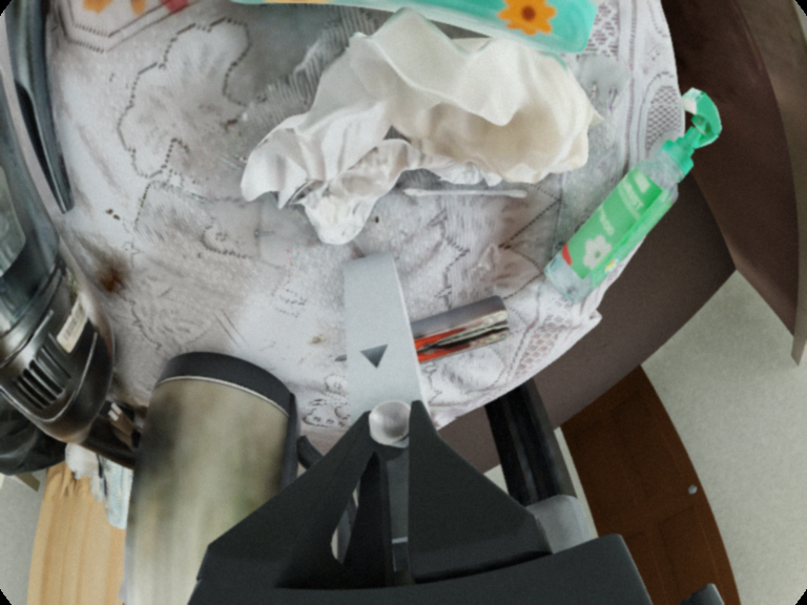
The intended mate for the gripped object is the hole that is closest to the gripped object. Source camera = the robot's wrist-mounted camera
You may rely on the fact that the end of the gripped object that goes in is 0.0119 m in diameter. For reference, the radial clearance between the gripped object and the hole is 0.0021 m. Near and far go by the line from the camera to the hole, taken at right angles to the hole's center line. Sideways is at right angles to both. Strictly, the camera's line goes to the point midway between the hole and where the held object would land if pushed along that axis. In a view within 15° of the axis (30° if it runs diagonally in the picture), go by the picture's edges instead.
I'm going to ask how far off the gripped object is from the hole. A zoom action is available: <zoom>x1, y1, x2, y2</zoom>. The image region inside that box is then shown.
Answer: <zoom>350, 330, 510, 490</zoom>
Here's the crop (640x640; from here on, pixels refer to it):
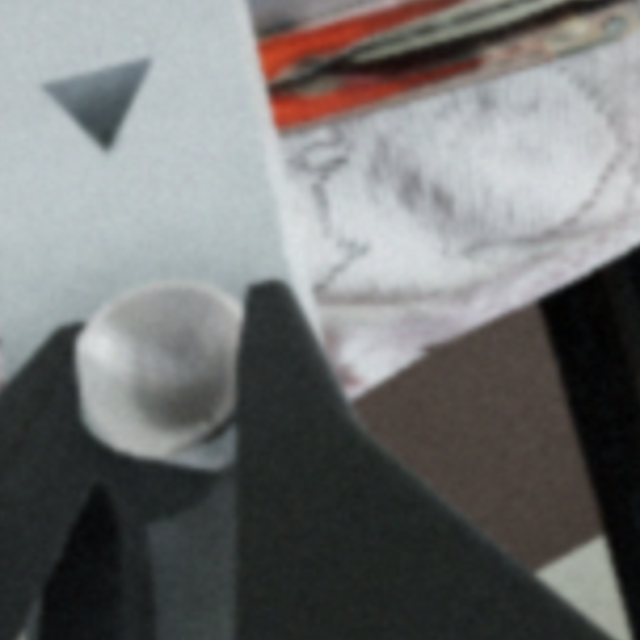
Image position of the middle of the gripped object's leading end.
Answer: [215, 441]
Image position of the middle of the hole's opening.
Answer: [145, 444]
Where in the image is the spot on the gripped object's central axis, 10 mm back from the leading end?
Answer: [190, 403]
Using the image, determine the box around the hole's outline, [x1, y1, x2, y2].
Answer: [62, 368, 230, 523]
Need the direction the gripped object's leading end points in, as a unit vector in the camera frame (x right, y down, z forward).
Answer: [0.21, 0.67, 0.71]
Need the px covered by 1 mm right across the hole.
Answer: 10.6
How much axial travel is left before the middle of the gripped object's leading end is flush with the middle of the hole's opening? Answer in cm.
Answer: 0.06 cm
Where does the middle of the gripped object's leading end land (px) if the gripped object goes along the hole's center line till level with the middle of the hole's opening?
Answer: [216, 443]
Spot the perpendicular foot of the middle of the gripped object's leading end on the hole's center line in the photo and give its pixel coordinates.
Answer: [143, 442]
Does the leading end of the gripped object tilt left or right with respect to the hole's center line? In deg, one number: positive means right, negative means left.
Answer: 1
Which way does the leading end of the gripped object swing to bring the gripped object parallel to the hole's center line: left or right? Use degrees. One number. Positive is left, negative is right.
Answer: 1
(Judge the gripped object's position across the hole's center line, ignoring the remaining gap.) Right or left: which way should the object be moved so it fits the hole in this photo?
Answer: left
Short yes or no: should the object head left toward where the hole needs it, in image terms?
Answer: Yes
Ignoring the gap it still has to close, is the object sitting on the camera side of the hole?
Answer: Yes
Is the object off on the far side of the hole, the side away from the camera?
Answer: No
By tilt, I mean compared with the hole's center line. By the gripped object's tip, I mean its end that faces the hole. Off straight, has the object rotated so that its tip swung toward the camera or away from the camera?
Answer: Away from the camera
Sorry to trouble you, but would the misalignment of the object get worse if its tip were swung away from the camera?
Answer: Yes
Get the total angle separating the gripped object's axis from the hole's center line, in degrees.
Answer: 3
